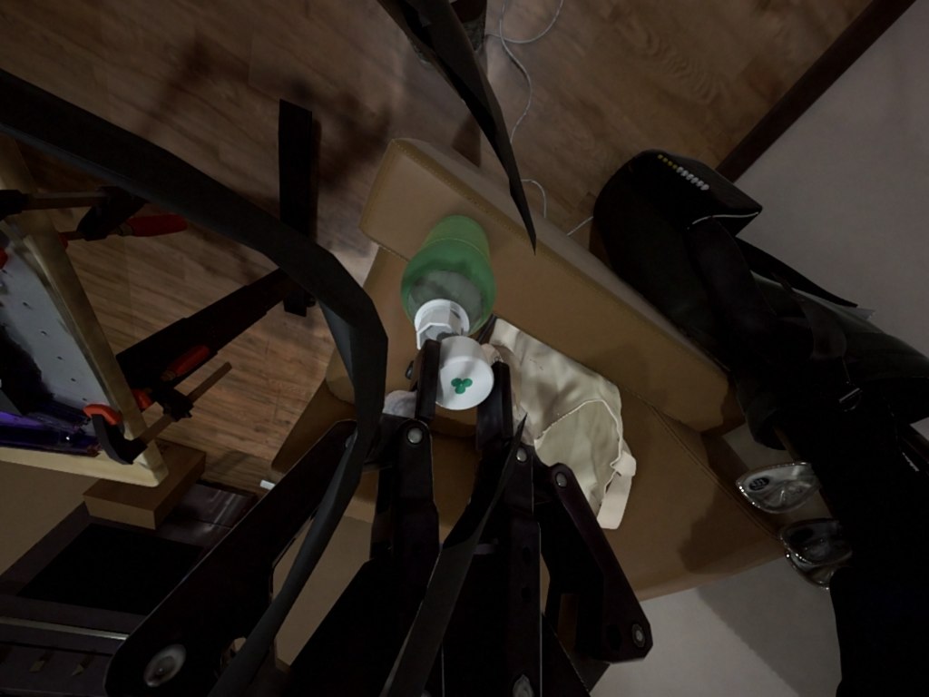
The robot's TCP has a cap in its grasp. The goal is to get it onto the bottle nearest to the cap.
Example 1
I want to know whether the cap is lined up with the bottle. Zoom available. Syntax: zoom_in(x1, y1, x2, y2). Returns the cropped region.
zoom_in(400, 290, 550, 440)
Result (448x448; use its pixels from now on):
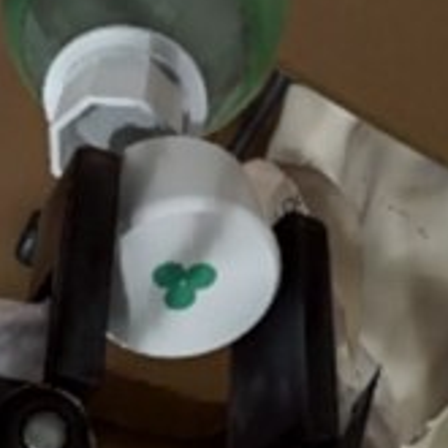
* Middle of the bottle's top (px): (114, 154)
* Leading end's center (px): (167, 215)
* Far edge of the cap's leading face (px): (157, 285)
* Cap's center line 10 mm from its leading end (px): (176, 251)
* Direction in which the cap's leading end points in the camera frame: [-0.16, -0.52, 0.84]
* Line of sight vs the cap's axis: 36 degrees
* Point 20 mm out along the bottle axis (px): (101, 223)
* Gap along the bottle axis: 14 mm
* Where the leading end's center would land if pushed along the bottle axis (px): (171, 167)
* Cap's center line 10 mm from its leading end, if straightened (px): (164, 253)
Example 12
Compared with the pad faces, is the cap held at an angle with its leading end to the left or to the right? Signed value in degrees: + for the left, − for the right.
1
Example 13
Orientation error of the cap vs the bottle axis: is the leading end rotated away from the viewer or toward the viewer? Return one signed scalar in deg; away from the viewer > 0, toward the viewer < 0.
4
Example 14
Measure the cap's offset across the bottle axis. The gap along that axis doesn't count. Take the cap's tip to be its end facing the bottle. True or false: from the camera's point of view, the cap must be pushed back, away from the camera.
False
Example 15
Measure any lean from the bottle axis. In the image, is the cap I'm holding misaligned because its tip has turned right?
No
